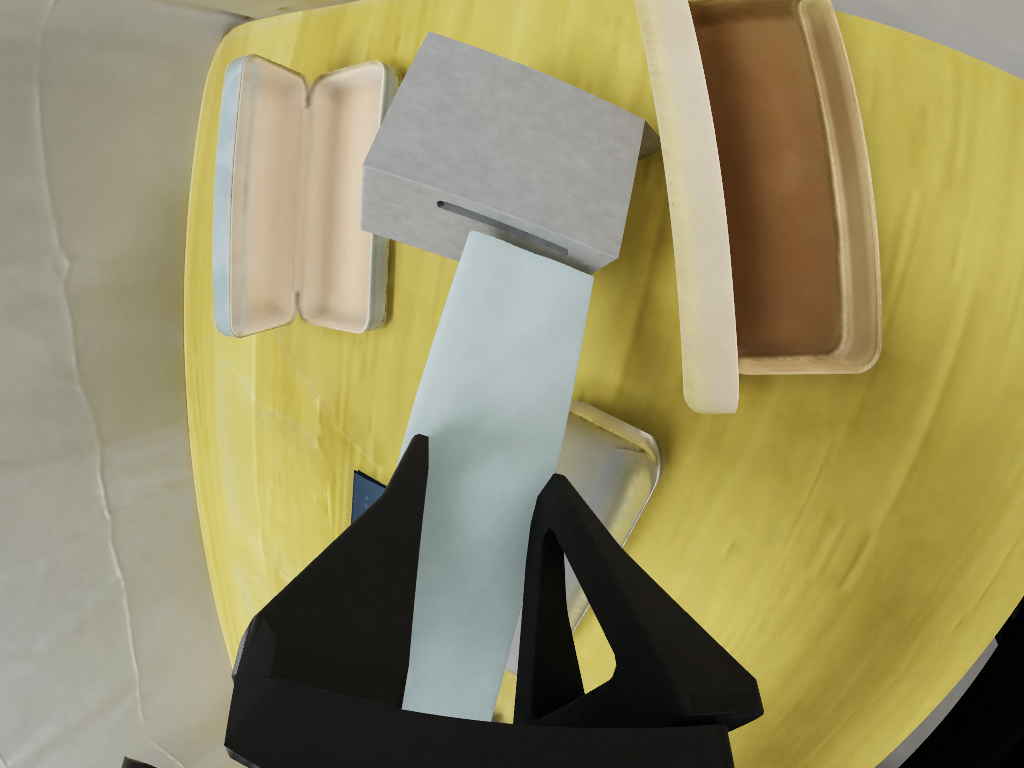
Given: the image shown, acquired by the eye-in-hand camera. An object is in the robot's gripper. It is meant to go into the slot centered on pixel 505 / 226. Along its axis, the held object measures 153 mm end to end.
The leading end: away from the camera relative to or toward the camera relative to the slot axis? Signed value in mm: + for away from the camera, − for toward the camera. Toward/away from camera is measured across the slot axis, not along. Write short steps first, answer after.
Leading end at [535, 254], slot at [505, 226]
Gap along the axis ≈ 5.2 mm
Pushed straight in, it lands at [539, 239]
Its miss has a component of 3.0 px away from the camera
Scale that way ≈ 1.39 px/mm
Offset = 3.0 / 1.39 = 2.2 mm
Final answer: 2.2
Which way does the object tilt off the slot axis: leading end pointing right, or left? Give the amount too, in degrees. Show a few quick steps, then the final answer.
Leading end at [535, 254]
50 mm back along its center line: [496, 412]
If it were straight, that would be at [492, 413]
The difference has a component of 2.9 px right
At about 3.59 px/mm, that's 2.9 / 3.59 = 0.8 mm
Its tail end leans asin(0.8 / 50) = 1° that way, so its leading end points left
Final answer: Left, 1°
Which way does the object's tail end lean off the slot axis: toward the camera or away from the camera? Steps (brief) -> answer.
If it were straight, the object would be seen about 67° from end-on
It's seen about 61° from end-on
Its tail end leans 67 - 61 = 6° toward the camera, so its leading end points away from the camera
Final answer: Toward
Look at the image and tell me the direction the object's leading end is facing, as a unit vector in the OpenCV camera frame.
[0.23, -0.94, 0.24]
